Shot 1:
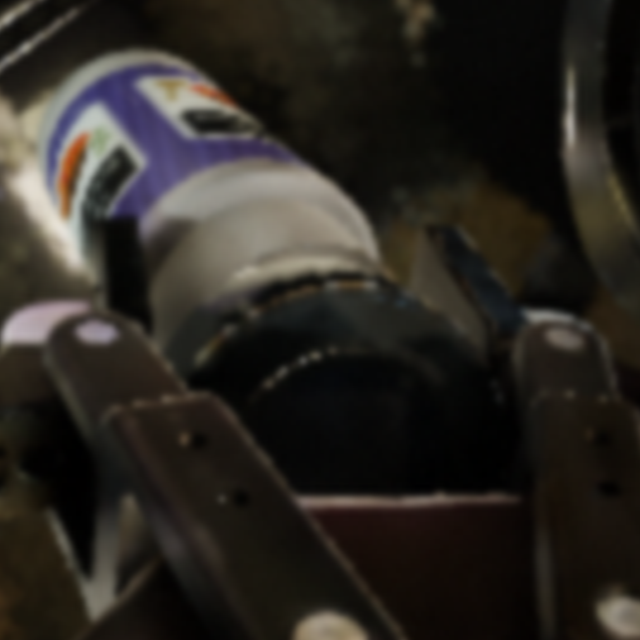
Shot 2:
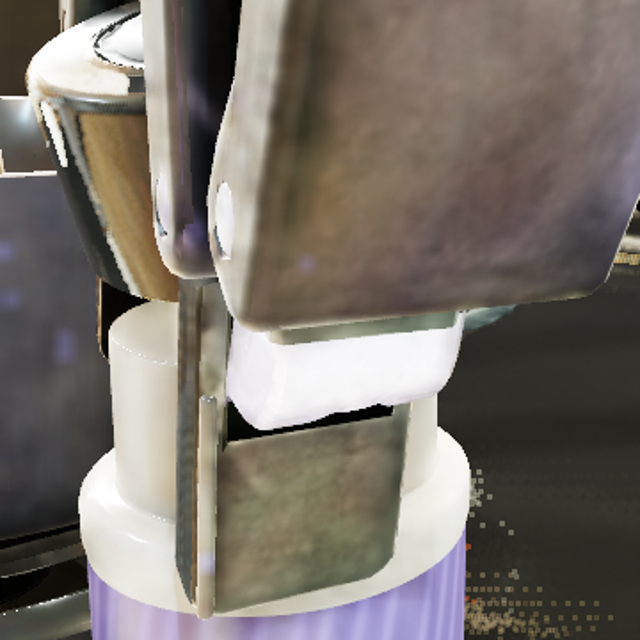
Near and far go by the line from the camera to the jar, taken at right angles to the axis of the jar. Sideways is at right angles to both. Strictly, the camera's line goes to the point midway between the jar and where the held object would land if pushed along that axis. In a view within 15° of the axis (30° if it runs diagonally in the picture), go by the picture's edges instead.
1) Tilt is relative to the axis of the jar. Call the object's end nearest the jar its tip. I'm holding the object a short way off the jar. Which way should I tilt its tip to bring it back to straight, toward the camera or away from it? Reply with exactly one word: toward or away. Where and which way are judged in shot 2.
toward
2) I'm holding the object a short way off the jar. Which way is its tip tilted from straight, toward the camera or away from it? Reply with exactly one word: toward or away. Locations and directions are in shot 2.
away
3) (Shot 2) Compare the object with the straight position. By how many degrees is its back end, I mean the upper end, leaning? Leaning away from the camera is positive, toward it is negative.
-14°
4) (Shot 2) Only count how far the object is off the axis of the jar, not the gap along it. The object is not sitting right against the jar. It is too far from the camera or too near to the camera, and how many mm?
Too near to the camera, by 5 mm.
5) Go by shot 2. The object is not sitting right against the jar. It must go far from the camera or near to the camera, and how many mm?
Far from the camera, by 5 mm.
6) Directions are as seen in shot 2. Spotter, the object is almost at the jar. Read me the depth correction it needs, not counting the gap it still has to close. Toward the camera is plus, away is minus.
-5 mm
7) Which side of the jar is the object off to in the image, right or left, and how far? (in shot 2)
Right, 1 mm
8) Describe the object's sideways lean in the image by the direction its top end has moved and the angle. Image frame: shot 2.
Left, 11°
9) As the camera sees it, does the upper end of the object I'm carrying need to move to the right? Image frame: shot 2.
Yes
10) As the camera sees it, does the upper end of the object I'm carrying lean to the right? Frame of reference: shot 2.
No
